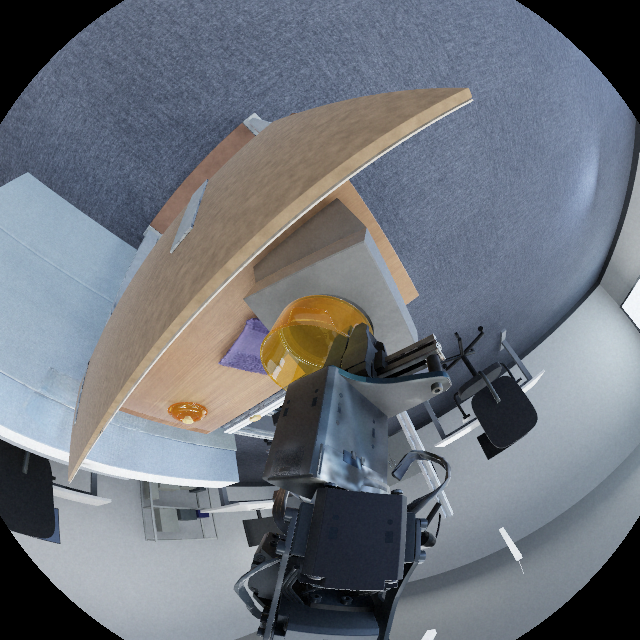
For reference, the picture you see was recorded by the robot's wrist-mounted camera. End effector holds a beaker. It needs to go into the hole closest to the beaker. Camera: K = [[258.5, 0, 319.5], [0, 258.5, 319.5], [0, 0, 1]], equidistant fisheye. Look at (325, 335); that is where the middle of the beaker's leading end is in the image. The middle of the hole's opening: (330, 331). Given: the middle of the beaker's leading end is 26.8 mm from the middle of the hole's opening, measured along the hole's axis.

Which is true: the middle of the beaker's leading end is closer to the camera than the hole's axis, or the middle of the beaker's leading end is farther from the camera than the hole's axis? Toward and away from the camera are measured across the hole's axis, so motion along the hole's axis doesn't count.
closer
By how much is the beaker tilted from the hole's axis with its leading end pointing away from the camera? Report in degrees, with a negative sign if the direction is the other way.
+2
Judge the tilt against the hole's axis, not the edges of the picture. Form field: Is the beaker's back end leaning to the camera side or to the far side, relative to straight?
The back end leans 2° to the camera side.
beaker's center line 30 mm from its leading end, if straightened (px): (316, 361)
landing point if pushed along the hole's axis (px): (330, 315)
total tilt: 2 degrees
